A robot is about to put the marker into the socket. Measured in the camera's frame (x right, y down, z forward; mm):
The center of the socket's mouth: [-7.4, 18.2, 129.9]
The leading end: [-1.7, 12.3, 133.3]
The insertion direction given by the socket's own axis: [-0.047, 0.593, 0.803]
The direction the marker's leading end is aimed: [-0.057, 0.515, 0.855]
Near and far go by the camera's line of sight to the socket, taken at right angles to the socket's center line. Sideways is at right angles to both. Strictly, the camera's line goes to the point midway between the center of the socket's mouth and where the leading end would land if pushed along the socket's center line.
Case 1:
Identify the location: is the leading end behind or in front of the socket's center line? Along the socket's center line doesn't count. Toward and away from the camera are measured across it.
behind
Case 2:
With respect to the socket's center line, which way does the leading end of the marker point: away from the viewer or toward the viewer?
away
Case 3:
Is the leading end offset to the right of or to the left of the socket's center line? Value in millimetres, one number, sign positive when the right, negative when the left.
6
